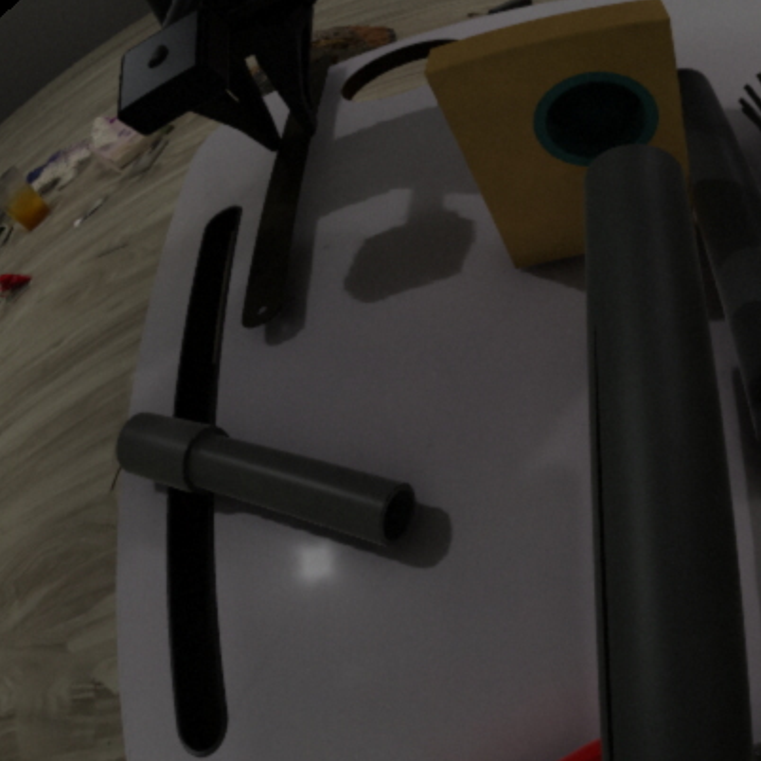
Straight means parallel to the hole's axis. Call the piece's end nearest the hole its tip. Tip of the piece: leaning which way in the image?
Right
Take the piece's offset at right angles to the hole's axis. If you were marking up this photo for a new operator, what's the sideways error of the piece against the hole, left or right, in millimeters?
Right, 7.5 mm
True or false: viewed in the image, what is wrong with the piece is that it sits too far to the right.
True
